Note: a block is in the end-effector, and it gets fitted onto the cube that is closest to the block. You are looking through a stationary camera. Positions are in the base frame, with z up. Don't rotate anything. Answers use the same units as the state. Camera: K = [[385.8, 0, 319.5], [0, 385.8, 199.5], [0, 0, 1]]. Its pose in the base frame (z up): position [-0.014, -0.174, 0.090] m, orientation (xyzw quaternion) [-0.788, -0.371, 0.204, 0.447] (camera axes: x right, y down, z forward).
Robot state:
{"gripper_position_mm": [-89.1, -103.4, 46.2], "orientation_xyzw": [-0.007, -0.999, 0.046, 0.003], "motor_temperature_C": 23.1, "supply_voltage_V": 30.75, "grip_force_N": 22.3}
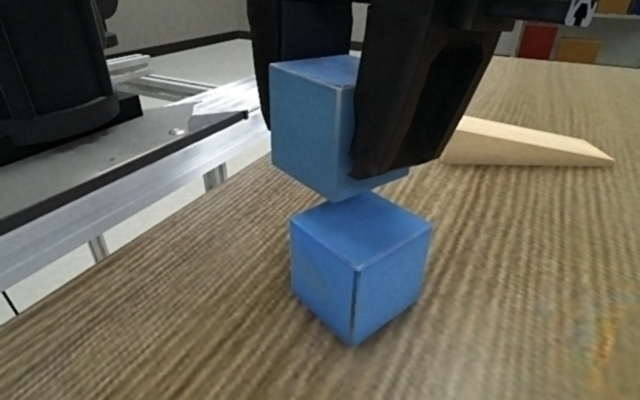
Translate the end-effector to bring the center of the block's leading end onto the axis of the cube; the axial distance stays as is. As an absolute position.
[-75.7, -107.3, 46.2]
